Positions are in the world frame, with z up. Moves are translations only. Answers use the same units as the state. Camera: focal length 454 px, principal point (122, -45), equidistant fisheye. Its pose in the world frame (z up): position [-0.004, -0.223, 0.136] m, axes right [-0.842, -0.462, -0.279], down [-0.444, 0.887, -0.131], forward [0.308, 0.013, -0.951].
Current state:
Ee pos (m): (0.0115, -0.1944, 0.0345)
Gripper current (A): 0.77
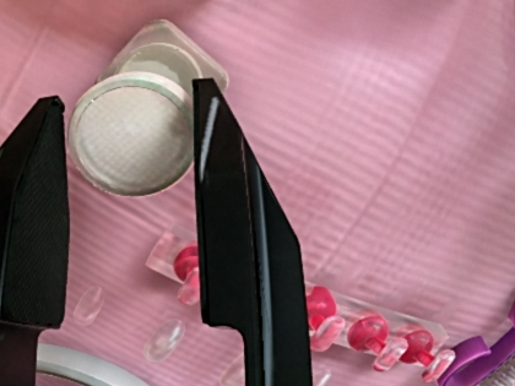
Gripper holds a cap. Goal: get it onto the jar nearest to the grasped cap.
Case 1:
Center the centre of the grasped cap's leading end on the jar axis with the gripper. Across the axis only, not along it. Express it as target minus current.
(0.0036, -0.0072, 0.0000)
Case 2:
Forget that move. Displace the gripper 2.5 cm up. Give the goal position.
(0.0115, -0.1944, 0.0595)
